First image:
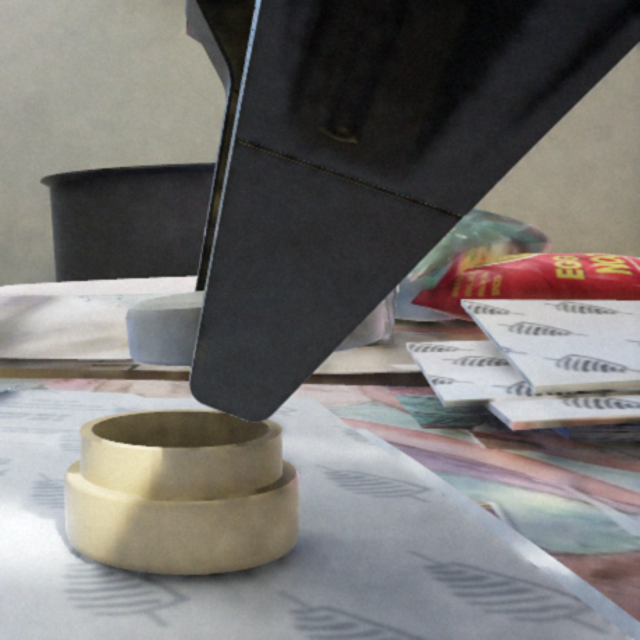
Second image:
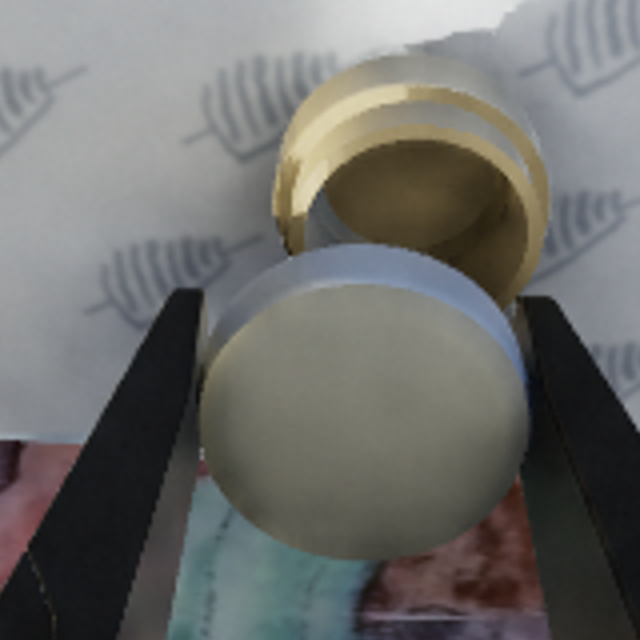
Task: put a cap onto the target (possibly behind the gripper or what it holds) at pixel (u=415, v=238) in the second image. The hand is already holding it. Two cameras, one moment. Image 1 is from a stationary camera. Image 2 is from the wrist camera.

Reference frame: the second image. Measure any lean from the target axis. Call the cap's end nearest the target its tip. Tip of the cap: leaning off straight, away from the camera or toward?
Away
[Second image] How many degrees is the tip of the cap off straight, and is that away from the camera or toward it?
5°, away from the camera
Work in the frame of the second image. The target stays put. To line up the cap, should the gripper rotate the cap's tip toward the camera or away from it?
Rotate the tip 5° toward the camera.
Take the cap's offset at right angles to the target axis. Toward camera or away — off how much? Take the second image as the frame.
11.1 mm away from the camera.
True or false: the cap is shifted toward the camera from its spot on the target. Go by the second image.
False
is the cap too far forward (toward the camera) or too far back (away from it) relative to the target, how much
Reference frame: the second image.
too far back, 11.1 mm
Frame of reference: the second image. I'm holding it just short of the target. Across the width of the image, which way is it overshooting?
To the left.
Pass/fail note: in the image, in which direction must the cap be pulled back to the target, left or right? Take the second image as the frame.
Right
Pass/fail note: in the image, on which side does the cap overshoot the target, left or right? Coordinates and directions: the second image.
Left
